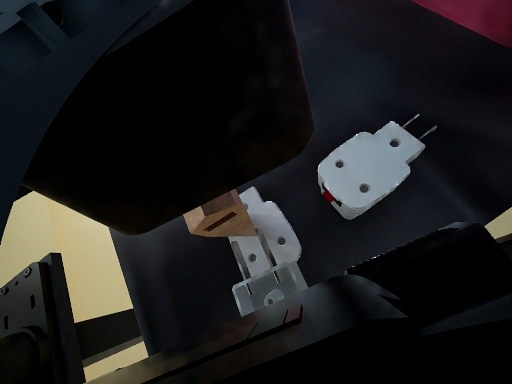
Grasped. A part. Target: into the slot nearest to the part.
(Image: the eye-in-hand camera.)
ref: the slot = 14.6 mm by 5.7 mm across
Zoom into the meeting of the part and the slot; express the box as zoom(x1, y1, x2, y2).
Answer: zoom(180, 180, 320, 320)
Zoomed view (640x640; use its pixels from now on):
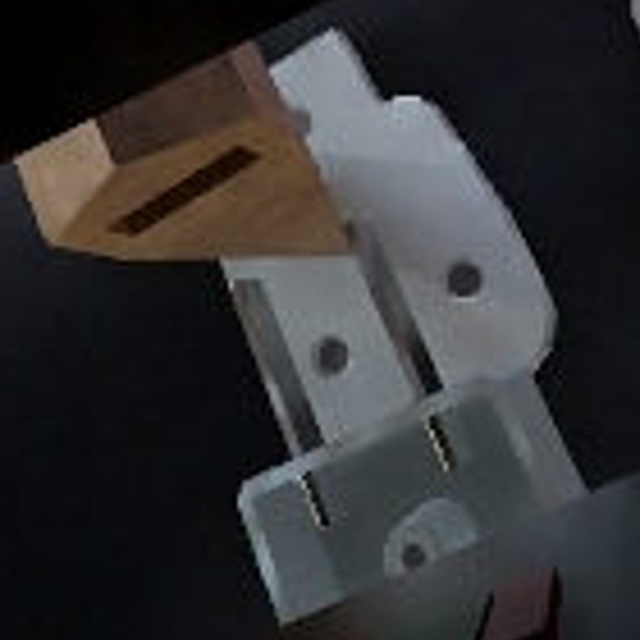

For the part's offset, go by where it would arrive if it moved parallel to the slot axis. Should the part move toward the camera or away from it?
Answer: toward

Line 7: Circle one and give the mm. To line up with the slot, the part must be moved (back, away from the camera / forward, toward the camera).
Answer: Forward, toward the camera, 4.9 mm

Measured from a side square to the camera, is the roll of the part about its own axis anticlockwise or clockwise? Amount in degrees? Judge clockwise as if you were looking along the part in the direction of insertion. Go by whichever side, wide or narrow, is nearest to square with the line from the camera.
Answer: Anticlockwise, 23 deg

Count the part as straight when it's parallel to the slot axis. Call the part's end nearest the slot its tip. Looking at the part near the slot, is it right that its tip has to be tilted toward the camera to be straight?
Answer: No

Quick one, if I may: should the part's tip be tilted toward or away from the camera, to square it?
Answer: Away

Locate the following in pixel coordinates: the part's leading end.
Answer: (299, 252)

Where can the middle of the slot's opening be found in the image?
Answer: (184, 192)

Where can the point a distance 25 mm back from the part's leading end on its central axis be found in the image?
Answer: (410, 524)

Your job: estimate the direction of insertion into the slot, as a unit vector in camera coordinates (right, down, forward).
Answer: [-0.45, -0.80, 0.40]

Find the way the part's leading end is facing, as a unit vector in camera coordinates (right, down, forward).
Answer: [-0.39, -0.86, 0.34]

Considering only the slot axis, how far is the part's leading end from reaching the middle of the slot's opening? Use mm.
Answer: 8.5 mm

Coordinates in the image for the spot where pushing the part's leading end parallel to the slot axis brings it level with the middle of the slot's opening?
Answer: (261, 175)
